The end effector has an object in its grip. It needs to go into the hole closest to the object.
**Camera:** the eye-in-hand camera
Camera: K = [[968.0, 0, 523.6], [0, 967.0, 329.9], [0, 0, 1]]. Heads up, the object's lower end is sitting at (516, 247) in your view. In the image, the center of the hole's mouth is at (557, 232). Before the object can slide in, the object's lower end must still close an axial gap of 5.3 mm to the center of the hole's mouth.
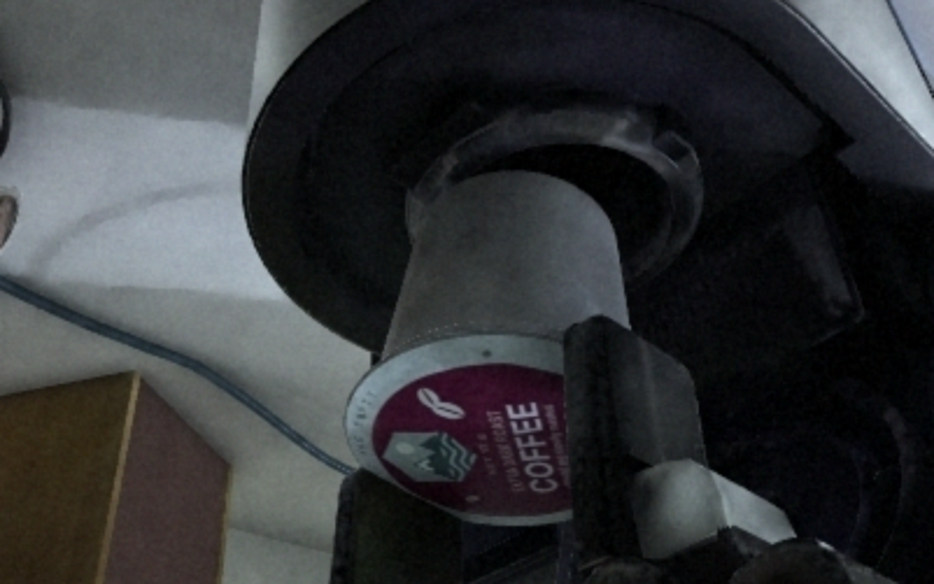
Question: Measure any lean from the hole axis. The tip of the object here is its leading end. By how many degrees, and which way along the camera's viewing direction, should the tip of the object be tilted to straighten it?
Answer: 8° toward the camera

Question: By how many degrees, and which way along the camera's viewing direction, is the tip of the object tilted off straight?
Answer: 8° away from the camera

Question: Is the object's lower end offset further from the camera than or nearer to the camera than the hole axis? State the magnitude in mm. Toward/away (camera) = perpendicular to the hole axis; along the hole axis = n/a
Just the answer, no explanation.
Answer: 3.2 mm nearer
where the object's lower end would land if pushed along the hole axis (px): (514, 226)
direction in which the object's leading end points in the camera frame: [0.04, -0.74, 0.68]
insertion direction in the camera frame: [-0.08, -0.81, 0.58]

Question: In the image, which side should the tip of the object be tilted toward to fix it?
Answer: Left
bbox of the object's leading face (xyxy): [417, 167, 616, 316]
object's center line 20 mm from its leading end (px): (511, 325)
